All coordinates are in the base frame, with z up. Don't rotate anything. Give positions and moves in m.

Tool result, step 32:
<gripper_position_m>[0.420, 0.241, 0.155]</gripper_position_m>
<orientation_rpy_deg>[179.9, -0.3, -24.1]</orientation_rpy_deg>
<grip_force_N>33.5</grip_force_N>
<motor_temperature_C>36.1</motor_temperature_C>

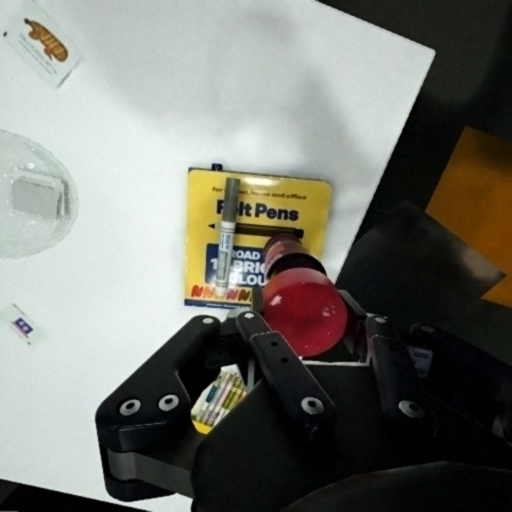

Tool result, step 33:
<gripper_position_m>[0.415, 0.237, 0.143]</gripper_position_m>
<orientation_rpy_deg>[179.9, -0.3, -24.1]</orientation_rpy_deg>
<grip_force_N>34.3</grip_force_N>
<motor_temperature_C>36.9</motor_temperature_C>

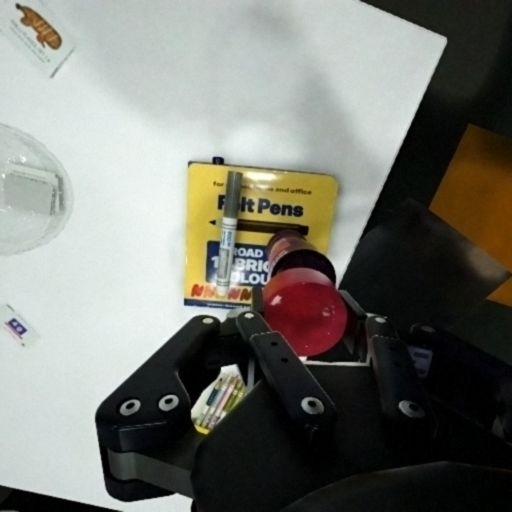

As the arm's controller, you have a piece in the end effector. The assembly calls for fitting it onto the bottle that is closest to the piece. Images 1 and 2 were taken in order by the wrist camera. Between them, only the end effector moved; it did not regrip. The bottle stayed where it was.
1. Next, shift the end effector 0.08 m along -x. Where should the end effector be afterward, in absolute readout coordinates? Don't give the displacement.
[0.335, 0.237, 0.143]
